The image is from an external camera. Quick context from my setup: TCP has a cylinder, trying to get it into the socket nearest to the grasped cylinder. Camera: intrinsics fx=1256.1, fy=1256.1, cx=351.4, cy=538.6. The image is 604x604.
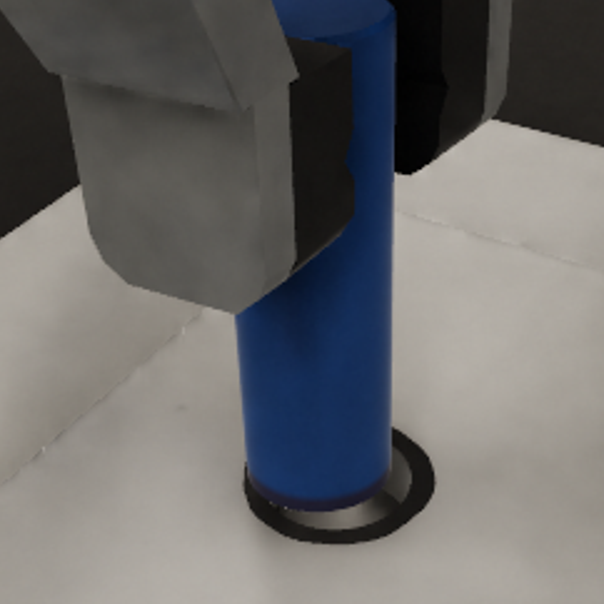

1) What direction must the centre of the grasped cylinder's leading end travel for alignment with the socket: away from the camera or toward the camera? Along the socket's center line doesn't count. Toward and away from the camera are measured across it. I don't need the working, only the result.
Away
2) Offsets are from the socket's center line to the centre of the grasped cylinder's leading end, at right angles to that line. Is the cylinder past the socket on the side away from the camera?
No
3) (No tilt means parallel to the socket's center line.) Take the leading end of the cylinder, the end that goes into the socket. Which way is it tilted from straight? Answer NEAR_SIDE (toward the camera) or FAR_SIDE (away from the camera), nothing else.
NEAR_SIDE
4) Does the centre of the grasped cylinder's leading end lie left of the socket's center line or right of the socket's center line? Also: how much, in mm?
Left, 2.0 mm
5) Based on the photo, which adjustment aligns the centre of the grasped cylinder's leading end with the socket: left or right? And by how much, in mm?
Right, 2.0 mm
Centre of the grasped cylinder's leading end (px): (319,470)
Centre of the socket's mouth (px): (336,477)
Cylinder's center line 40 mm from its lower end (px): (310,121)
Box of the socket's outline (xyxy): [262, 429, 410, 529]
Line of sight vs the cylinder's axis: 52°
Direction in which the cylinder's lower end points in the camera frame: [0.00, 0.76, 0.65]
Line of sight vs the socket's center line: 48°
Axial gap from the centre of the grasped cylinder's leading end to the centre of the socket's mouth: 3.5 mm
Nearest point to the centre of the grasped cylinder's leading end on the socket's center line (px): (336,455)
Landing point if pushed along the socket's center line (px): (320,492)
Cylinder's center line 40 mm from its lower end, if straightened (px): (303,136)
